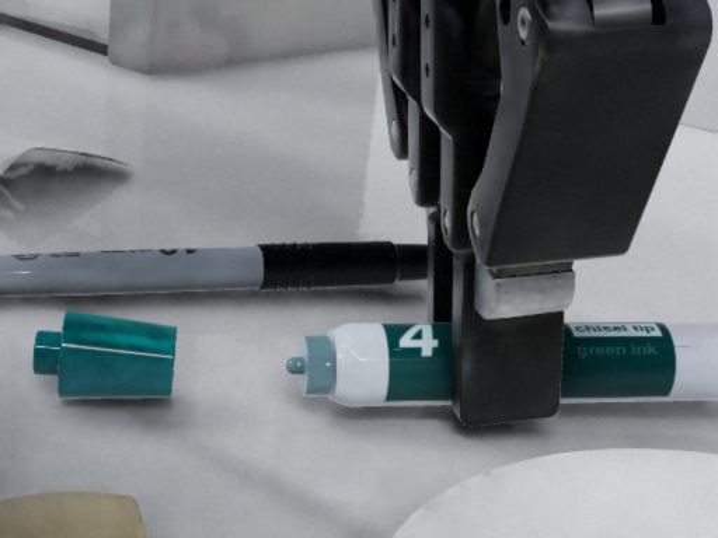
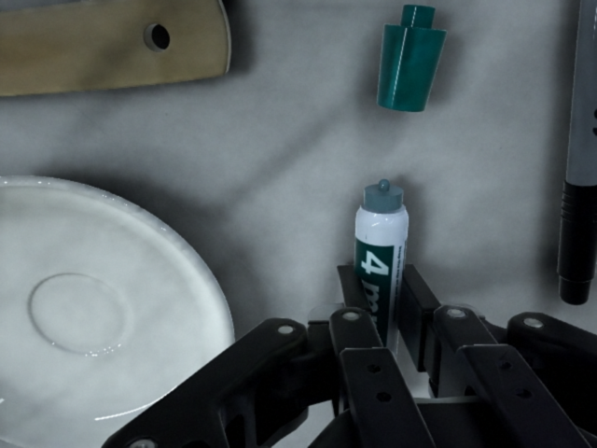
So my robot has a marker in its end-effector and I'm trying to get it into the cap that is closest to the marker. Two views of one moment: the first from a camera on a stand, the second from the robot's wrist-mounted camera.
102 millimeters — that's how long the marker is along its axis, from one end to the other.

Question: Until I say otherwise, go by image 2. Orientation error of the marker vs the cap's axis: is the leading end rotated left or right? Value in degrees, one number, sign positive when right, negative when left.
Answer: -7
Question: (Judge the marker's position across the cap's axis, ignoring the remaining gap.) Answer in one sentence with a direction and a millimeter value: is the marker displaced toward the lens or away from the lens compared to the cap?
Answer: It is displaced 1.7 mm toward the lens.
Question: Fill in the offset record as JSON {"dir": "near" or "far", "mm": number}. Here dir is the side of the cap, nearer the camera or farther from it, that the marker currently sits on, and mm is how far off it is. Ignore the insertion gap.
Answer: {"dir": "near", "mm": 1.7}
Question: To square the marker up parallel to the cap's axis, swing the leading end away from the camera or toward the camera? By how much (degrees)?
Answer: 1° toward
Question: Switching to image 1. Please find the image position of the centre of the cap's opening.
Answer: (174, 362)
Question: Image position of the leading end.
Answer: (285, 366)
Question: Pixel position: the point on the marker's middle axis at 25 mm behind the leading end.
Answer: (402, 364)
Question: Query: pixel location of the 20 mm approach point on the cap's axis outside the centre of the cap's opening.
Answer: (270, 368)
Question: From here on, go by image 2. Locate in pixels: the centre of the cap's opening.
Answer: (400, 106)
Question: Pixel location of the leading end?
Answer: (384, 178)
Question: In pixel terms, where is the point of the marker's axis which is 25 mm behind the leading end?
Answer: (379, 248)
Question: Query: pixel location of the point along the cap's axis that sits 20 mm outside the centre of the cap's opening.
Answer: (388, 169)
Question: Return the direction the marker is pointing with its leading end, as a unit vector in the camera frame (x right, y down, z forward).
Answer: [-0.01, -0.92, -0.39]
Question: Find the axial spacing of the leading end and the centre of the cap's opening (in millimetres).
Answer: 23.0
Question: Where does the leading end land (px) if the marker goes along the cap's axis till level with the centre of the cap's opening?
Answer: (397, 107)
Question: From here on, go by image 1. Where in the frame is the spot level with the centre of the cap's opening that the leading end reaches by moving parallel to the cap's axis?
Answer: (174, 358)
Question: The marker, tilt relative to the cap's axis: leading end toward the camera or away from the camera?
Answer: Toward
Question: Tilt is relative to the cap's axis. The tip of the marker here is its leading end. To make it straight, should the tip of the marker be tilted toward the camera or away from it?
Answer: The tip should be tilted 5° away from the camera.
